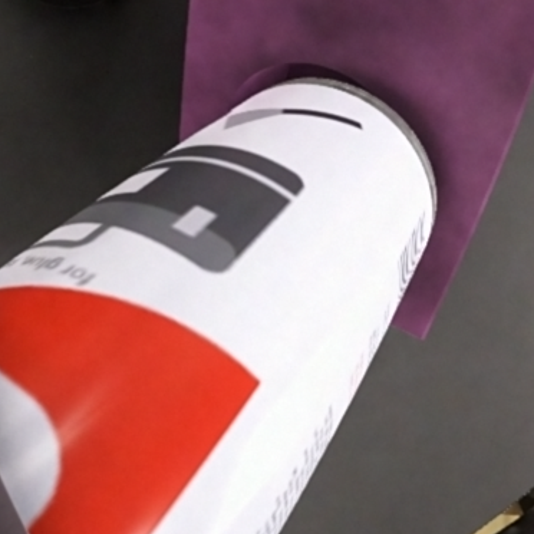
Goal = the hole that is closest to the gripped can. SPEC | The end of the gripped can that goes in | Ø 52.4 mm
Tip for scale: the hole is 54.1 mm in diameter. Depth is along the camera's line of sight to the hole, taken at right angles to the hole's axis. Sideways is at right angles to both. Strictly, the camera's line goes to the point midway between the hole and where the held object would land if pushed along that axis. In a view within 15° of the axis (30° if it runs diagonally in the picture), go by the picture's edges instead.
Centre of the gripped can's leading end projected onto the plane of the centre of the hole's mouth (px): (345, 165)
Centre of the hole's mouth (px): (311, 165)
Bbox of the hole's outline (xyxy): [223, 63, 413, 255]
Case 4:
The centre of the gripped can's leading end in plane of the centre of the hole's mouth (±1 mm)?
No
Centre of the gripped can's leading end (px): (325, 187)
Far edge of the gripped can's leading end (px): (265, 245)
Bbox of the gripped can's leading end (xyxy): [226, 77, 436, 282]
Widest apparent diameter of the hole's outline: 212 px
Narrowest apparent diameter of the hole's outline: 168 px
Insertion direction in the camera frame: [0.47, -0.45, 0.76]
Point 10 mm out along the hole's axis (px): (292, 183)
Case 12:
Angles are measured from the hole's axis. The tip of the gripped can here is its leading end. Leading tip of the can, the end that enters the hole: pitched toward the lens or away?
Away
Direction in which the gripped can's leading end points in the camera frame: [0.42, -0.43, 0.80]
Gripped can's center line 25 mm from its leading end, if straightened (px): (270, 245)
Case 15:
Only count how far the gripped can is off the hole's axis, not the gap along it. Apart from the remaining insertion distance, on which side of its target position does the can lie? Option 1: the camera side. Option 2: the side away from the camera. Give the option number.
1
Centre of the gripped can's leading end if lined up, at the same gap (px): (288, 187)
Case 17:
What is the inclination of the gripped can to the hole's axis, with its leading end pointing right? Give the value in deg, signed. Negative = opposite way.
-1
